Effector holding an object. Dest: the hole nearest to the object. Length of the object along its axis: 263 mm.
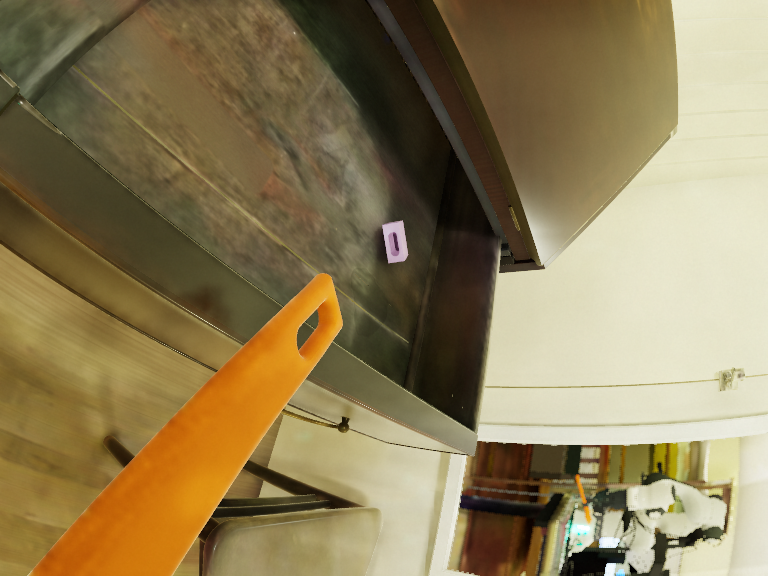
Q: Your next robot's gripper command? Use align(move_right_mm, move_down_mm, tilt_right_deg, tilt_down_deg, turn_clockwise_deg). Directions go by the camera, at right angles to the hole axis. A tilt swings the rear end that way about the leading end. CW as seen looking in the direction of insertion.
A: align(-1.0, 1.2, 4, -10, 0)
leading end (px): (331, 300)
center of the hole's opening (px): (393, 244)
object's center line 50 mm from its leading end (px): (265, 381)
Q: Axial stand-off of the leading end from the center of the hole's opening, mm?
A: Unclear from nearly end-on: about 214 to 250 mm. A side view would help.
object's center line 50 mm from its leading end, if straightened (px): (275, 351)
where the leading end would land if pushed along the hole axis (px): (394, 242)
